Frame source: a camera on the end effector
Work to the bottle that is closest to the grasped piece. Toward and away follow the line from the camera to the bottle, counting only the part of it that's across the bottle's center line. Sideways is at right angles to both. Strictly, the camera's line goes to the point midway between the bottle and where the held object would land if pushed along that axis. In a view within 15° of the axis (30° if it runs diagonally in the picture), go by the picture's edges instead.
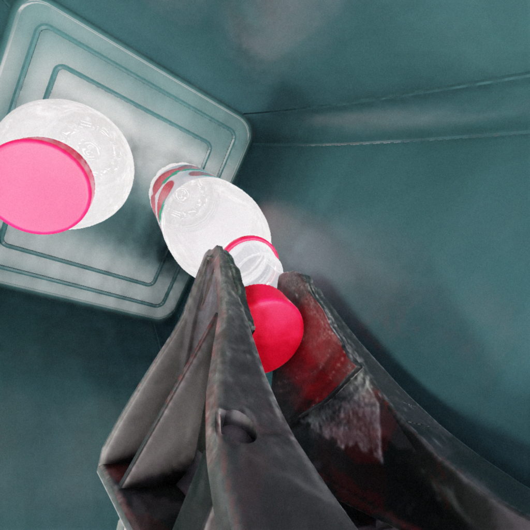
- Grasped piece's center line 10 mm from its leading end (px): [263, 334]
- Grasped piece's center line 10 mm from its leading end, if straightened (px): [262, 334]
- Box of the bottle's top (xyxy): [232, 252, 283, 302]
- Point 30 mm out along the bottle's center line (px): [287, 307]
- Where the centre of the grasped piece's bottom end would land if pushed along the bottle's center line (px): [235, 295]
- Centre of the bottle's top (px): [259, 277]

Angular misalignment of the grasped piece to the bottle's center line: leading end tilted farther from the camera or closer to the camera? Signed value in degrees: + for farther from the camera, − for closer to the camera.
1
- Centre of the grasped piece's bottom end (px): [253, 321]
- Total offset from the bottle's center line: 13 mm
